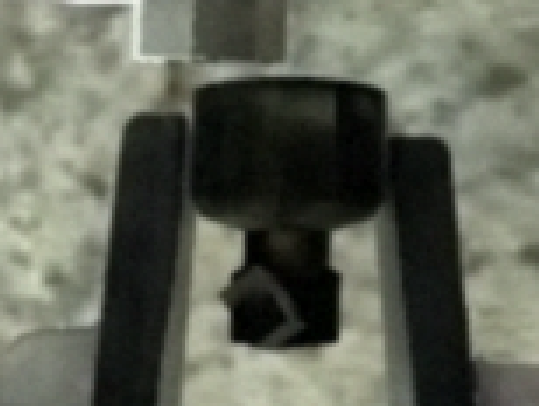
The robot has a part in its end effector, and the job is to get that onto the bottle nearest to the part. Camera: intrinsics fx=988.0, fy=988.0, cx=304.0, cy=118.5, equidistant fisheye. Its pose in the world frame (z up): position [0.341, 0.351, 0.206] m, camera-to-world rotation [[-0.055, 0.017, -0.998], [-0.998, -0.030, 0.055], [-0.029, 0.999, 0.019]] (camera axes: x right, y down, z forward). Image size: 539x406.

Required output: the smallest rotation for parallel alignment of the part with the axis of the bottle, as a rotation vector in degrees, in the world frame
[-1, -7, 0]
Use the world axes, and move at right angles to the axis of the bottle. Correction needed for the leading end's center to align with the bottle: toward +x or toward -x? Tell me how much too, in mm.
Hard to tell from this view: probably between 9 mm -x and 3 mm +x. A closer look or another angle would help.
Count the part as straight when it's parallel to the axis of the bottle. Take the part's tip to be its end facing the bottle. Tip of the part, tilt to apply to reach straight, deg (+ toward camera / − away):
7°
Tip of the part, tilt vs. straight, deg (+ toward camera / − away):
-7°
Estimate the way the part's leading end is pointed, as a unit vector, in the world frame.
[-0.11, 0.01, -0.99]
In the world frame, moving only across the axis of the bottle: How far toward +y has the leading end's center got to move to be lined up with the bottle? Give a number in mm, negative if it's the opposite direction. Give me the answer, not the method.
11
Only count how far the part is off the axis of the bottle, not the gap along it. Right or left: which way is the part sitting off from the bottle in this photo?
right
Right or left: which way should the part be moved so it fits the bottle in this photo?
left
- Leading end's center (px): (290, 90)
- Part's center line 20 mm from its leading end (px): (286, 258)
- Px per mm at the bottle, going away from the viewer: 0.4
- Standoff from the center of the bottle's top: 4 mm
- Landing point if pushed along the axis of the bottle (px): (291, 61)
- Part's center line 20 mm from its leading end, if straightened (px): (286, 256)
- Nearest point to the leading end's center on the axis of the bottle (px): (206, 89)
